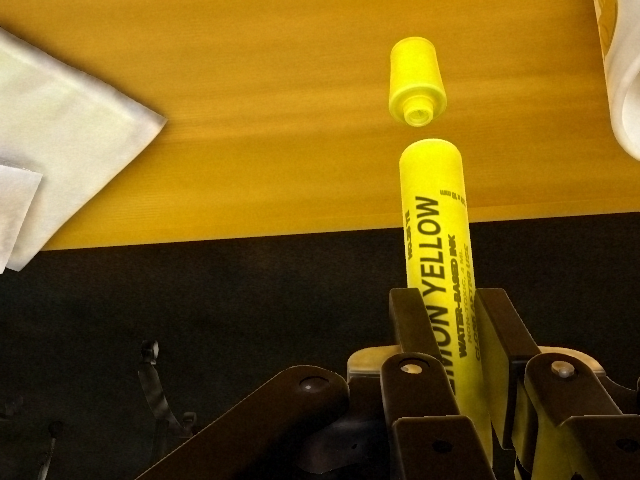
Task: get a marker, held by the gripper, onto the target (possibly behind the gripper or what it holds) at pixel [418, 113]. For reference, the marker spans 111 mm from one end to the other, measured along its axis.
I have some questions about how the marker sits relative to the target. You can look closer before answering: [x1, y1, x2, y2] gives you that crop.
[350, 80, 530, 260]
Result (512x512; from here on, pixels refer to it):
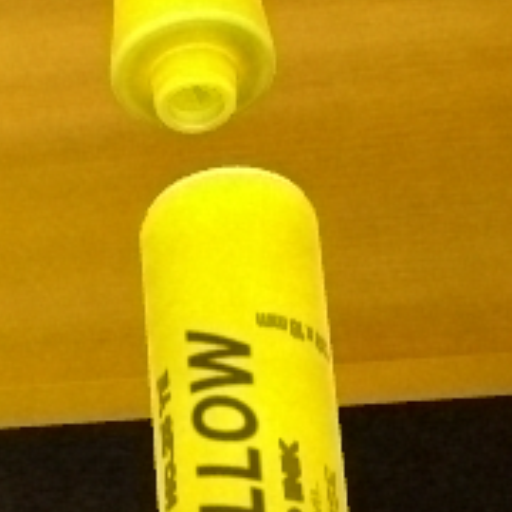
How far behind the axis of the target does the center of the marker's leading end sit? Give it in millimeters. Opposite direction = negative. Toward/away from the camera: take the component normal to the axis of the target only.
-2.6
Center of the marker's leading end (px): (227, 221)
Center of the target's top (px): (195, 95)
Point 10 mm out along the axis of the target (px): (201, 161)
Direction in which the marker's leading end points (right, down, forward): [0.02, -0.83, 0.56]
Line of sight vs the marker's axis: 49°
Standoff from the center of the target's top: 21.1 mm
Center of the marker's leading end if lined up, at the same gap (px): (209, 239)
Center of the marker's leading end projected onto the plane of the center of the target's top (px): (212, 76)
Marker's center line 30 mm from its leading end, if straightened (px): (251, 458)
